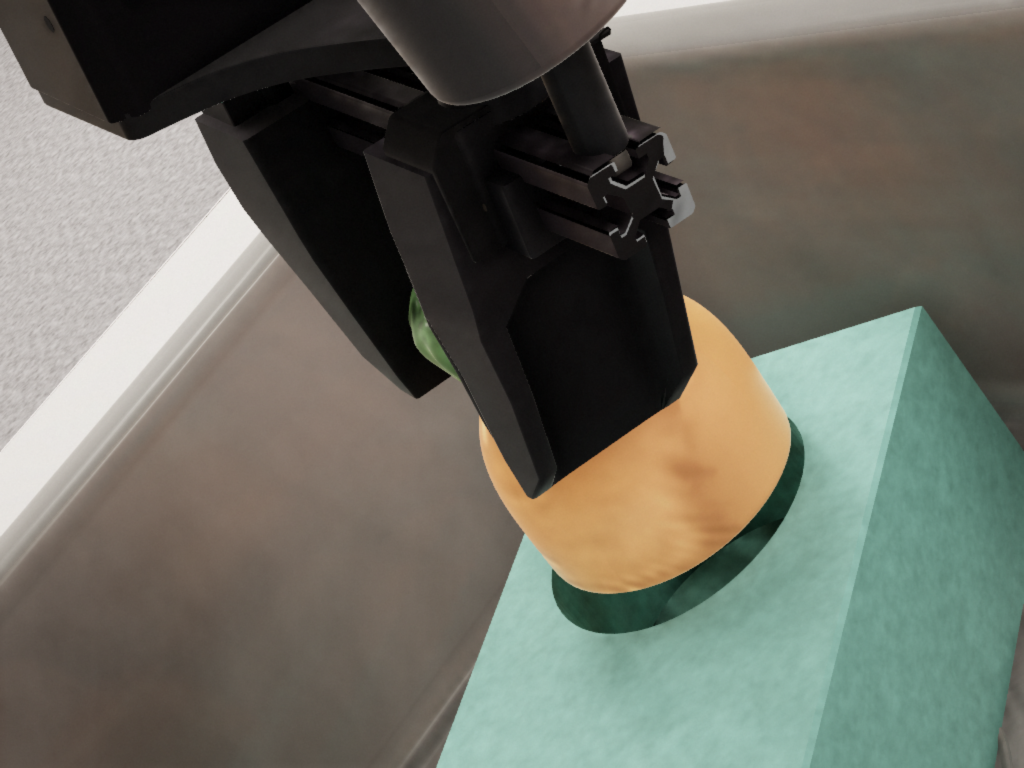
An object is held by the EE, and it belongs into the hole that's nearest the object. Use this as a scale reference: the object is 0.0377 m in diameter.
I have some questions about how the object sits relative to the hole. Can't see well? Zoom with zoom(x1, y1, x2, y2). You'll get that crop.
zoom(440, 280, 880, 720)
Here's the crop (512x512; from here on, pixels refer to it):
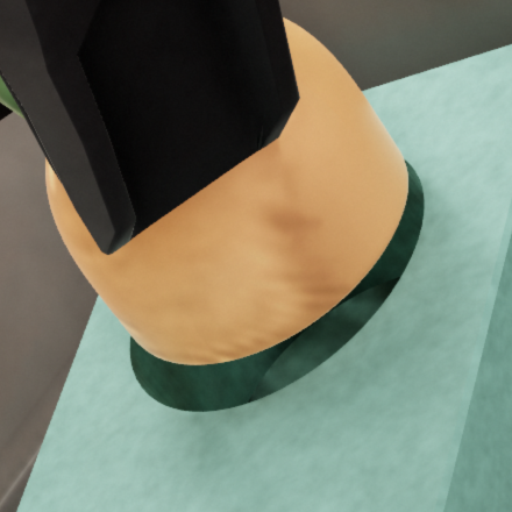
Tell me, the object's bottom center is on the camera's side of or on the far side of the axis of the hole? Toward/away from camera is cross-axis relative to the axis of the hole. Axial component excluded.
camera's side
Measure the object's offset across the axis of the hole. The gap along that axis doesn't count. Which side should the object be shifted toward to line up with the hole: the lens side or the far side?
the far side
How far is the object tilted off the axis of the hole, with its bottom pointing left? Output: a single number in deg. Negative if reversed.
4
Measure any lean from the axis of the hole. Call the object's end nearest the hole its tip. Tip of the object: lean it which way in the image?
Right
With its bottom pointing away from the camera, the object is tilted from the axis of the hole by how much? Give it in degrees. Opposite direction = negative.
1
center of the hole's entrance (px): [273, 275]
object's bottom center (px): [264, 245]
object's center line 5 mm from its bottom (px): [243, 215]
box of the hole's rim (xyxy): [129, 146, 423, 411]
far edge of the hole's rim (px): [216, 205]
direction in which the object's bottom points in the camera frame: [0.51, 0.71, 0.48]
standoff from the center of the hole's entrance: 4.8 mm
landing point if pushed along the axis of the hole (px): [286, 273]
